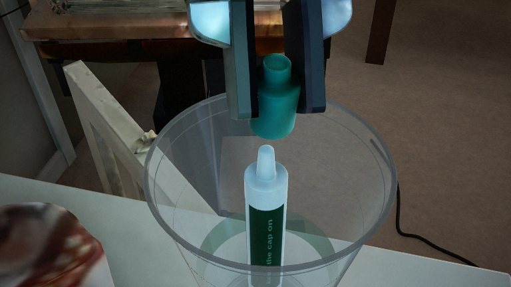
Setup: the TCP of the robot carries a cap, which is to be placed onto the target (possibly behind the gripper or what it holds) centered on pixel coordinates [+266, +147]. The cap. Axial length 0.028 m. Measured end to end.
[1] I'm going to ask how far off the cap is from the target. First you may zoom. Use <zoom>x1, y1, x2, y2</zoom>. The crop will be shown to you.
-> <zoom>180, 10, 330, 160</zoom>
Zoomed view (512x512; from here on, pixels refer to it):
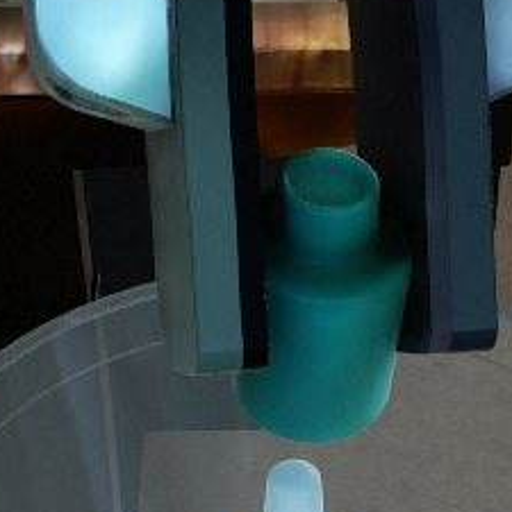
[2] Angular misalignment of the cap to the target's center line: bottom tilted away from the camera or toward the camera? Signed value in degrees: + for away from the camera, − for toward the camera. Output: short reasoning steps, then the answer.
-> If it were straight, the cap would be seen about 50° from end-on
It's seen about 46° from end-on
Its tail end leans 50 - 46 = 4° toward the camera, so its bottom points away from the camera
=> 4
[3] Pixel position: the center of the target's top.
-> (294, 468)
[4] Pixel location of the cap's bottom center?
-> (309, 385)
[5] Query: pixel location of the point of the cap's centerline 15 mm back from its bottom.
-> (319, 279)
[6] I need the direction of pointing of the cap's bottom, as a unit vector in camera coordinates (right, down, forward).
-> [-0.04, 0.69, 0.73]
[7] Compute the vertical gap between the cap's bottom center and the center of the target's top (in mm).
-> 11.7
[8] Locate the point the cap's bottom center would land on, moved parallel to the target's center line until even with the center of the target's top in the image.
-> (307, 464)
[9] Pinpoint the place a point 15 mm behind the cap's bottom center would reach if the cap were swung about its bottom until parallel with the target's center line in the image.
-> (312, 272)
